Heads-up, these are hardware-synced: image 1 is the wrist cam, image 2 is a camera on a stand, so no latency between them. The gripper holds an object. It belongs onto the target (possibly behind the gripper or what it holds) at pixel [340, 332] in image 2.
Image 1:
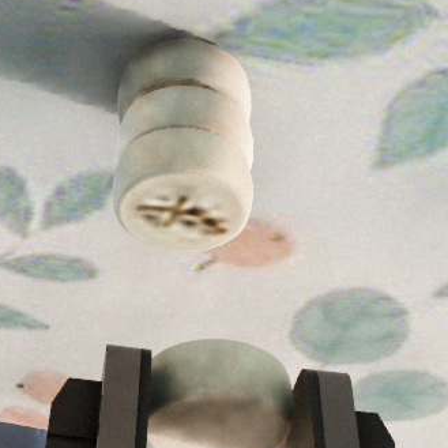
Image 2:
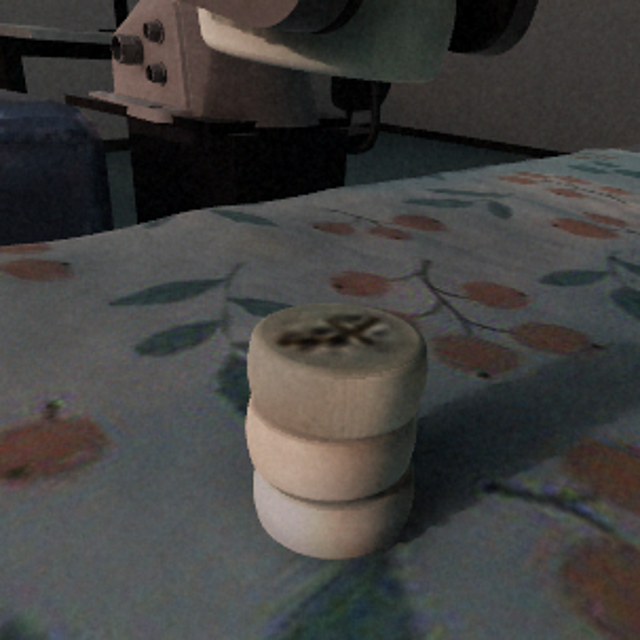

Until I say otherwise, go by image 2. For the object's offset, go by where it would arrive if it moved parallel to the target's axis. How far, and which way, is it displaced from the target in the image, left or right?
4 mm left
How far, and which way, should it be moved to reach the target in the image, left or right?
4 mm right
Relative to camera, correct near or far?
Far
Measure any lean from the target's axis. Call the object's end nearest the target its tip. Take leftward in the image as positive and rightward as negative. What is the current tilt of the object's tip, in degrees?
3°
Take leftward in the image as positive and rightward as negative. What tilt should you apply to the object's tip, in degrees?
-3°
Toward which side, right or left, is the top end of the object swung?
right
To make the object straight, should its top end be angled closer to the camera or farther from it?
It should be angled farther from the camera.
